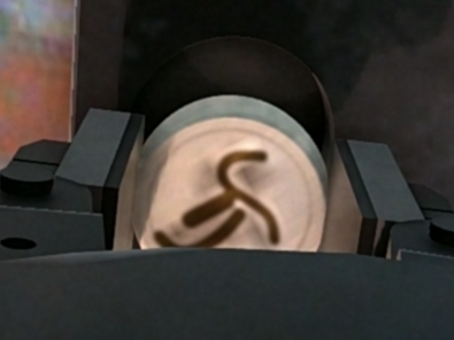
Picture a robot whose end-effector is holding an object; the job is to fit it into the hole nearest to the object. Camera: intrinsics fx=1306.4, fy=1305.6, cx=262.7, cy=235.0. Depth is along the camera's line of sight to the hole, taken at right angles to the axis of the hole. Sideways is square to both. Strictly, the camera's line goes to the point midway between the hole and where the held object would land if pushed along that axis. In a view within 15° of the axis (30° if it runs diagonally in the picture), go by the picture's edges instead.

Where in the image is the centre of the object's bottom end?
(229, 186)

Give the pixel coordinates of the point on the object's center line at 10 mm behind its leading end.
(229, 208)

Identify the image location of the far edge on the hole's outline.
(267, 230)

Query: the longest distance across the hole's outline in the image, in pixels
211

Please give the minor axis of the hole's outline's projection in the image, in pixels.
200

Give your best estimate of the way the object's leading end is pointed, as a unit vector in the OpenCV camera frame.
[-0.02, -0.30, 0.95]

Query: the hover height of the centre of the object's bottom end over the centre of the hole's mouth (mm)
4.0

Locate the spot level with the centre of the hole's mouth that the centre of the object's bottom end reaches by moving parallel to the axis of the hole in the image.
(226, 176)

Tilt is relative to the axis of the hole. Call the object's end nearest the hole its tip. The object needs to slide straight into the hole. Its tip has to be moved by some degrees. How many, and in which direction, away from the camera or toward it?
6 degrees, toward the camera.

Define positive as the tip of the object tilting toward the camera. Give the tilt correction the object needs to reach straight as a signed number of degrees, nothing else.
6

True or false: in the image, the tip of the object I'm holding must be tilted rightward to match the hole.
False

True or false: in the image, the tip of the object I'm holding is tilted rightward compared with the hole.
True

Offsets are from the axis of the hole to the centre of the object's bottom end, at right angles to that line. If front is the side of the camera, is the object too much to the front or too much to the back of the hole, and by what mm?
Too much to the back, 4.5 mm.

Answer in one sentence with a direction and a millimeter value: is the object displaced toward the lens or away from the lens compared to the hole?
It is displaced 4.5 mm away from the lens.

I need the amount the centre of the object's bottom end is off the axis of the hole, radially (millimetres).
5.1
